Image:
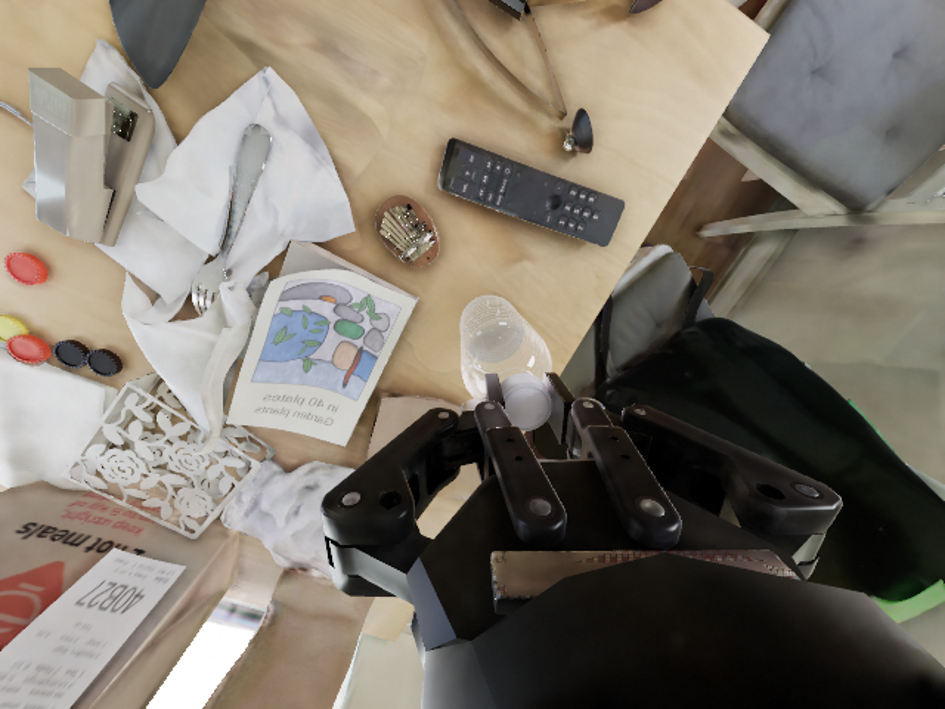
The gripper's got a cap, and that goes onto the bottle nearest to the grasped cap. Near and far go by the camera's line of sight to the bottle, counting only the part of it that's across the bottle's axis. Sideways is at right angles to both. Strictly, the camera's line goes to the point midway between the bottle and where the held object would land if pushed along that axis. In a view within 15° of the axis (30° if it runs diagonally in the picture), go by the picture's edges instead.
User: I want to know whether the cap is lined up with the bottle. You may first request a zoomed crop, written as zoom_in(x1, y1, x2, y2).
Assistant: zoom_in(440, 320, 590, 470)
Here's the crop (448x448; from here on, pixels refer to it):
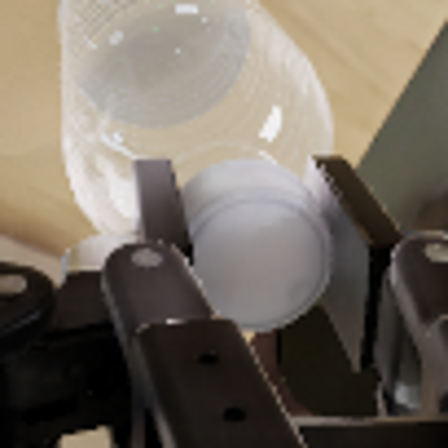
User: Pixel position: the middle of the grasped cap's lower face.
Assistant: [241, 232]
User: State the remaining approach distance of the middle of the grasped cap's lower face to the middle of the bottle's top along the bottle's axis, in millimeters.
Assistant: 14.2 mm
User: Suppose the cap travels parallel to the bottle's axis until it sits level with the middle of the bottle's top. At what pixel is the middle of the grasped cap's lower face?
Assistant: [227, 199]
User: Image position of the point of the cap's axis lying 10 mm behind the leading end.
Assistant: [251, 258]
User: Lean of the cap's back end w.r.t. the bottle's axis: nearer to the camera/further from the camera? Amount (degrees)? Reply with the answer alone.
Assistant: Nearer, 1 deg
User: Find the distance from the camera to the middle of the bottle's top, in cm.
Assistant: 18.2 cm
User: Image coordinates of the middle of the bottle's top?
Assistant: [222, 209]
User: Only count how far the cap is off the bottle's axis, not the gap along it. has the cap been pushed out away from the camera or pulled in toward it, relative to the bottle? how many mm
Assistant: pulled in toward the camera, 1.5 mm
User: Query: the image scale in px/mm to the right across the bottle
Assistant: 5.2
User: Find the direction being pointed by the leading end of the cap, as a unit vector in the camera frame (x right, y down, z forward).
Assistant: [-0.02, -0.31, 0.95]
